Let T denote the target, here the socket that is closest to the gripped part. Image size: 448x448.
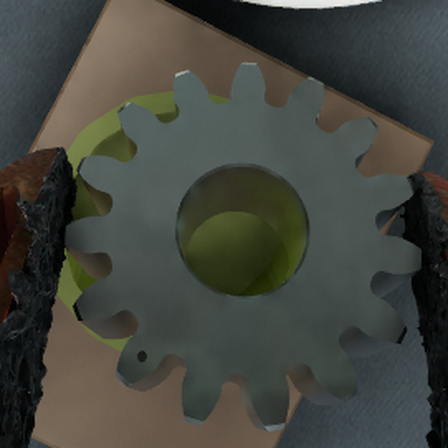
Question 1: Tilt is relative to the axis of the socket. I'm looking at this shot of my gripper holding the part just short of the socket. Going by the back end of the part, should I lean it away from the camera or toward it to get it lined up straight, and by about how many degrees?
Away from the camera, 28°
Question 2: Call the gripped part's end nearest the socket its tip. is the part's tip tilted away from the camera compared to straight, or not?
yes
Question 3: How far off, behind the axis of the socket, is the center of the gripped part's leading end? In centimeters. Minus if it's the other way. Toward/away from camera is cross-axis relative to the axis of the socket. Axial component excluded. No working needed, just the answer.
-0.49
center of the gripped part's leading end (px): [236, 264]
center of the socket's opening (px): [181, 227]
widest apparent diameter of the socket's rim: 236 px
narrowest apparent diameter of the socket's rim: 230 px
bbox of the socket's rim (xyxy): [63, 112, 296, 344]
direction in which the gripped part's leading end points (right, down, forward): [0.02, 0.44, 0.90]
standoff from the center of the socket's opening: 4.09 cm
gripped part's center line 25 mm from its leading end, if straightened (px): [257, 336]
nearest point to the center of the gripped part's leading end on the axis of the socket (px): [189, 308]
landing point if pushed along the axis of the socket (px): [215, 195]
